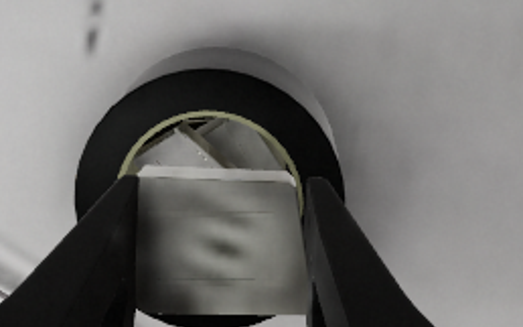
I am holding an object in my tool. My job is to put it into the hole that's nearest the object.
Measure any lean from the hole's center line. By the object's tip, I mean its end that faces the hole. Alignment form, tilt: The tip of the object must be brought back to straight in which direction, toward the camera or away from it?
The tip must be brought back 12.2° toward the camera.

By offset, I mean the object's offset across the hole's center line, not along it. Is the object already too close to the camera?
Yes

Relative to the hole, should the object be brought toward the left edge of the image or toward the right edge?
It should be brought toward the left edge.

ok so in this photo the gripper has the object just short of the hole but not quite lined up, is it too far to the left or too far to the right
too far to the right
